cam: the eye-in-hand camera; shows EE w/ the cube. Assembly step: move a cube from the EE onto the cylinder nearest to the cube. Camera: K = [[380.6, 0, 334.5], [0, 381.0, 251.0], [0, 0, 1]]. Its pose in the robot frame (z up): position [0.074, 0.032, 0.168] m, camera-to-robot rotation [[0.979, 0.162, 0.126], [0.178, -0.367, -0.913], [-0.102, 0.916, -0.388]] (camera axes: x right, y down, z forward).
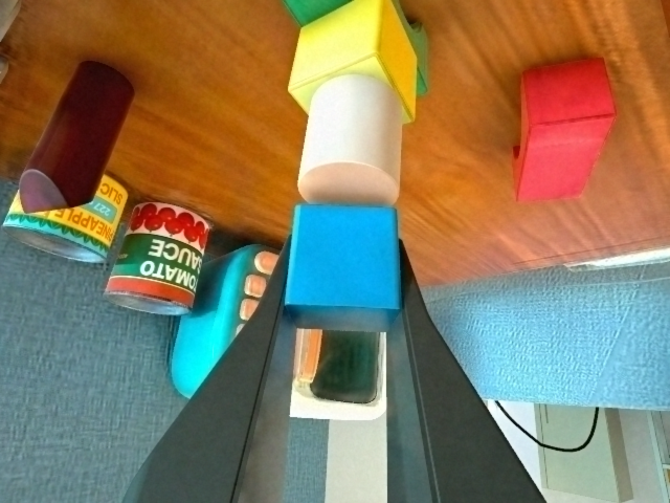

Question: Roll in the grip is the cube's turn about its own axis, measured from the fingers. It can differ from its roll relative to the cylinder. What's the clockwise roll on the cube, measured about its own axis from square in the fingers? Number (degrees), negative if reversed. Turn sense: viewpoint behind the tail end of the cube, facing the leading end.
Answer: 0

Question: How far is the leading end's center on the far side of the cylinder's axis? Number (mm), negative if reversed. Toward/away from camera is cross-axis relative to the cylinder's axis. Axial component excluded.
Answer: 15

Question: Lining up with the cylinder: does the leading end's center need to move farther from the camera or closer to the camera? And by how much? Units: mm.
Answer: Closer, 15 mm

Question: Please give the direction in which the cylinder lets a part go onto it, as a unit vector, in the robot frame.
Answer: [0.00, 0.00, -1.00]

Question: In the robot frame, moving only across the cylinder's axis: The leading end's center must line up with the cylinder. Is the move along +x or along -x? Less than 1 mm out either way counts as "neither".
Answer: -x

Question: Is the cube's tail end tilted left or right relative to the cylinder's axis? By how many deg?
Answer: Right, 3 degrees

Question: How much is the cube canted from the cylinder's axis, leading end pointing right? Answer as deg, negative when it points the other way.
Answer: -3

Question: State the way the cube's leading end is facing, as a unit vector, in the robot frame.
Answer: [-0.06, -0.02, -1.00]

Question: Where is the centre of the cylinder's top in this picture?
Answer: (347, 192)

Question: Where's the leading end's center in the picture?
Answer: (344, 228)

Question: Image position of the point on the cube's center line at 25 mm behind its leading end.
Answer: (342, 306)

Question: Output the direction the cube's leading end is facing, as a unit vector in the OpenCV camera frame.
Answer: [0.04, -0.91, 0.40]

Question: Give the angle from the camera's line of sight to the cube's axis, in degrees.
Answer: 63 degrees

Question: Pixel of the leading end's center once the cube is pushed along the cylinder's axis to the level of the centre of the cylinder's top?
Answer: (346, 217)

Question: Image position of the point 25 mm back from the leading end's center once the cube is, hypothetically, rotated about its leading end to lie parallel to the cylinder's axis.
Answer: (336, 306)

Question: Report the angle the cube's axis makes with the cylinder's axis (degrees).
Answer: 3 degrees
